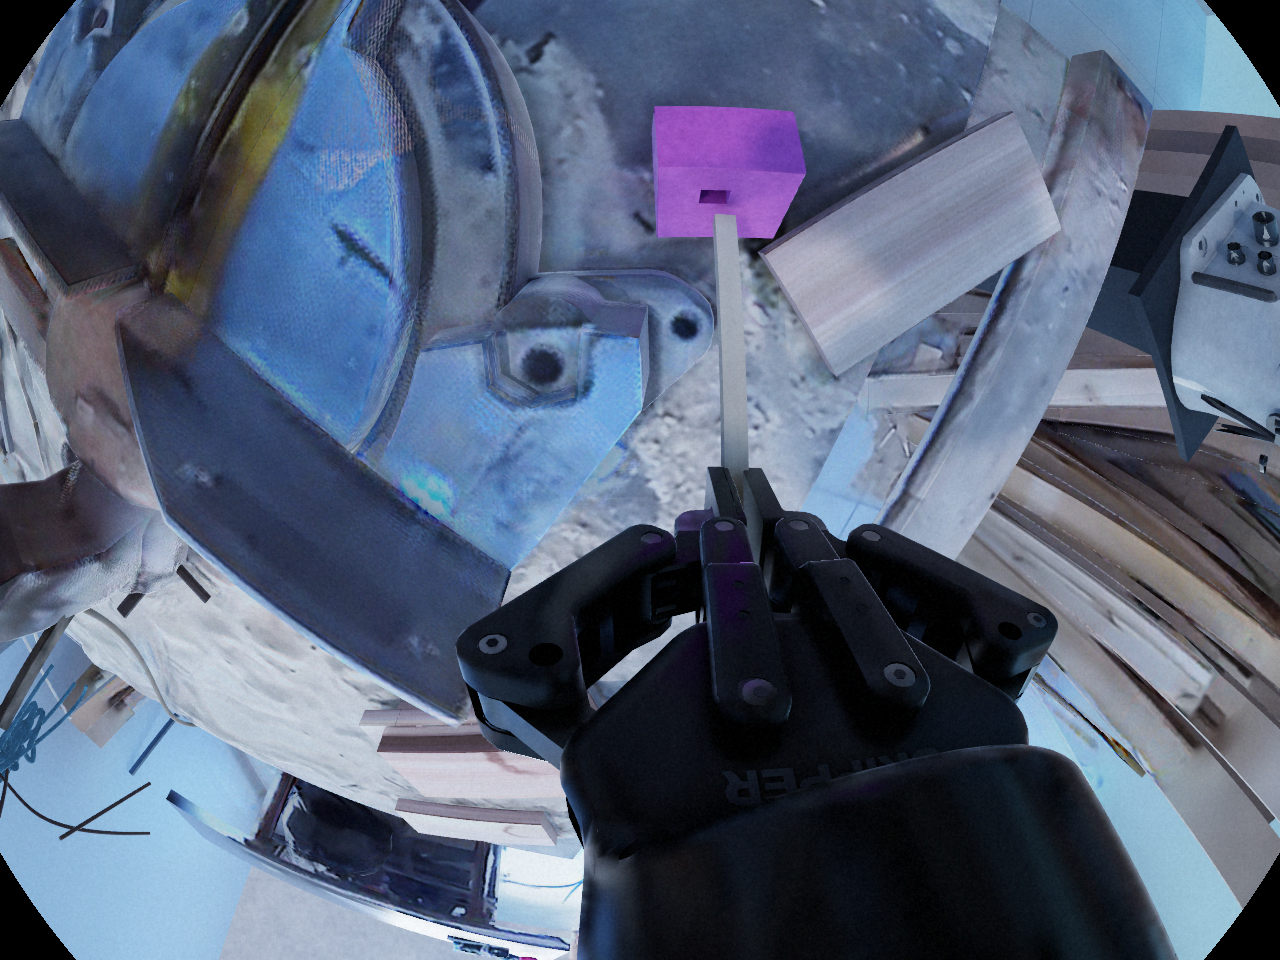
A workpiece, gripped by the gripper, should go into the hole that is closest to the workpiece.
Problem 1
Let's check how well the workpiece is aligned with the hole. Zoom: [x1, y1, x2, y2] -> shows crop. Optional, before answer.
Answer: [640, 180, 780, 320]
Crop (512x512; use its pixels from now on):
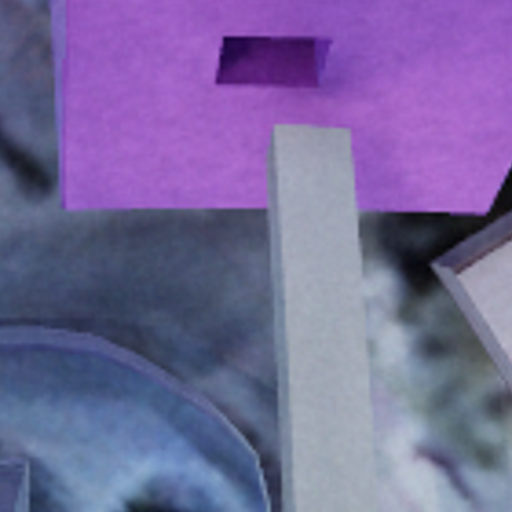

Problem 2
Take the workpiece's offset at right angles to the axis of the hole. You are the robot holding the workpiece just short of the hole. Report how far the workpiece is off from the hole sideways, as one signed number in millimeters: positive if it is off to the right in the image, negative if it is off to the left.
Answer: +2.8 mm

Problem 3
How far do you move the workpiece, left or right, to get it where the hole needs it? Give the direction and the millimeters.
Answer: 2.8 mm left

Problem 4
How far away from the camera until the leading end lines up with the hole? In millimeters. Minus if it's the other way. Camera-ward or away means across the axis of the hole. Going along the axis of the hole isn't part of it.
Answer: -6.4

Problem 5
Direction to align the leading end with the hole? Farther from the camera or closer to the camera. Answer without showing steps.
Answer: closer

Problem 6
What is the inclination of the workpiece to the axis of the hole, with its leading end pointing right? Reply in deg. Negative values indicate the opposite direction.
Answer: 1.2

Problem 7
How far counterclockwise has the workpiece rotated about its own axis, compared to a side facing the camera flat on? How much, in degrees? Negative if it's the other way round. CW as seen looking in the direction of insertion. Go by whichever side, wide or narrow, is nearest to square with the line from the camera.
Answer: -10.9

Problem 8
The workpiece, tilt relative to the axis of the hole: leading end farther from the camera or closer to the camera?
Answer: farther

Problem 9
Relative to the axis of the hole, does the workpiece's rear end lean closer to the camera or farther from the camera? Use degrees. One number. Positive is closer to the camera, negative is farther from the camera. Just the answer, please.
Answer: 6.6
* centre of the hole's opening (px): (272, 62)
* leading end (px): (307, 144)
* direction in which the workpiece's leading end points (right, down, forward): [0.01, -0.99, 0.11]

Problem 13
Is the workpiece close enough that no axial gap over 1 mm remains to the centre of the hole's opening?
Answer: no
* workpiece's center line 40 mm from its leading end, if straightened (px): (337, 491)
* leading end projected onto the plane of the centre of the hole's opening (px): (301, 89)
